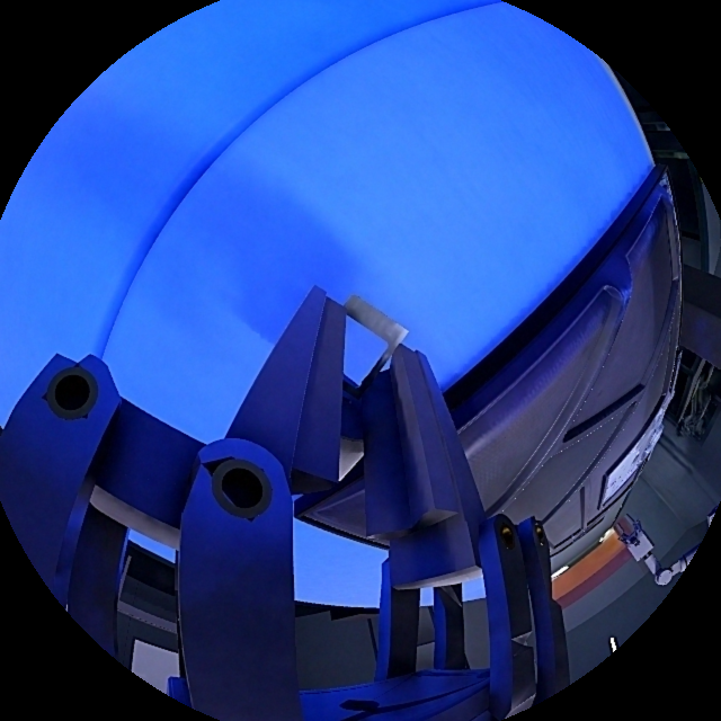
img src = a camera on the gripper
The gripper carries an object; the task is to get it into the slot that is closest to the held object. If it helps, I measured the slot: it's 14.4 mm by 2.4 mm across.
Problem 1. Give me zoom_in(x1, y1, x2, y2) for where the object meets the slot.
zoom_in(290, 310, 410, 430)
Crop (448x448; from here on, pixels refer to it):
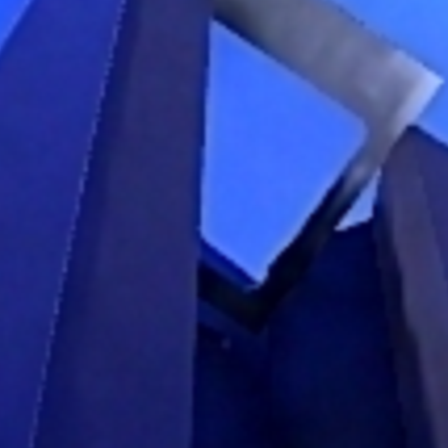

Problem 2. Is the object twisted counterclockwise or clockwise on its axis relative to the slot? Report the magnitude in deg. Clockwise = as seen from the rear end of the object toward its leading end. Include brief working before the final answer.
Across its leading end, its midline runs from (141, 256) to (257, 334)
Matched to the slot, that would run from (140, 265) to (257, 324)
So it's rolled about 18° clockwise
Final answer: 18° clockwise

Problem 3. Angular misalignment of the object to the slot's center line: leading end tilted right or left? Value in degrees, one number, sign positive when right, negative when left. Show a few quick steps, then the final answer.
Leading end at (200, 295)
20 mm back along its center line: (323, 120)
If it were straight, that would be at (321, 122)
The difference has a component of 0.1 px right
At about 11.47 px/mm, that's 0.1 / 11.47 = 0.0 mm
Its rear end leans asin(0.0 / 20) = 0° that way
Final answer: 0

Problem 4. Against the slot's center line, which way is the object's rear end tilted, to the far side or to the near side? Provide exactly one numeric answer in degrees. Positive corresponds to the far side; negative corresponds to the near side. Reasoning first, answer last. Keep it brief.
If it were straight, the object would be seen about 66° from end-on
It's seen about 69° from end-on
Its rear end leans 69 - 66 = 3° to the far side, so its leading end points to the near side
Final answer: 3

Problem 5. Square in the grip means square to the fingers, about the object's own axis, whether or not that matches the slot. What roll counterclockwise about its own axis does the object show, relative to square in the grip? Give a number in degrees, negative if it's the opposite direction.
-19

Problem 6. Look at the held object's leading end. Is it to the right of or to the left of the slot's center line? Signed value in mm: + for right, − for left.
1.9

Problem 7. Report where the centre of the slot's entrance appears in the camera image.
(163, 312)

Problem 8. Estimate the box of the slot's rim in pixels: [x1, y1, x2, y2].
[93, 272, 230, 350]

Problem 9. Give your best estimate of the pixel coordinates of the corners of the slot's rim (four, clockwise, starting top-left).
(93, 272), (227, 335), (230, 350), (93, 286)

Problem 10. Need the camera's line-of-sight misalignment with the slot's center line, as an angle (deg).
64

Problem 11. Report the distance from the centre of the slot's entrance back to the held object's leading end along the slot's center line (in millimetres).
2.3

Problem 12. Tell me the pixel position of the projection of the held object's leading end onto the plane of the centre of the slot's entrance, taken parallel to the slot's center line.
(187, 313)

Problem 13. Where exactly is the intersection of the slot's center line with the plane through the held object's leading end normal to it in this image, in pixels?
(175, 293)
